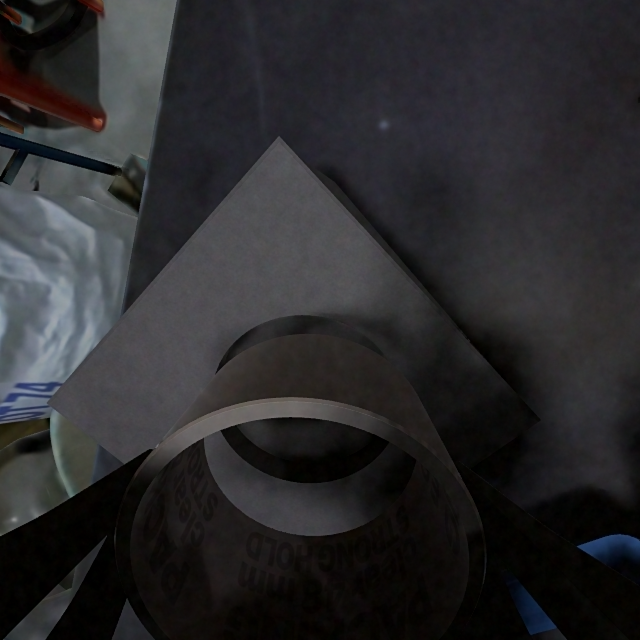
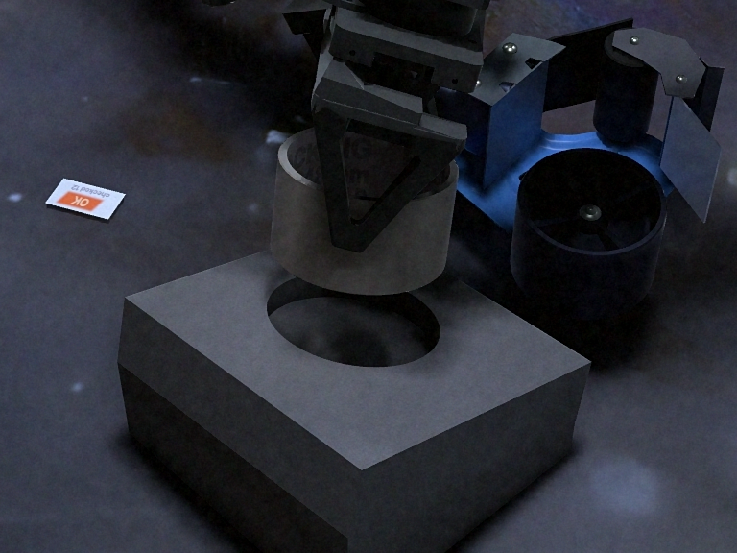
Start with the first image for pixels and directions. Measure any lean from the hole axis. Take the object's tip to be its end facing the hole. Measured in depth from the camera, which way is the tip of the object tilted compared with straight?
Away from the camera
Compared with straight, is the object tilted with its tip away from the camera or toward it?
It's tilted with its tip away from the camera.
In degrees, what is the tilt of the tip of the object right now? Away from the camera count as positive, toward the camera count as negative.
+3.5°
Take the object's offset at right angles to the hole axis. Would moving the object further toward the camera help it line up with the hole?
No
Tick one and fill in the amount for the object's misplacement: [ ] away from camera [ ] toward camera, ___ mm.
Toward camera, 4.1 mm
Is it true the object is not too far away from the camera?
Yes
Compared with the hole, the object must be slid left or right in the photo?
Left
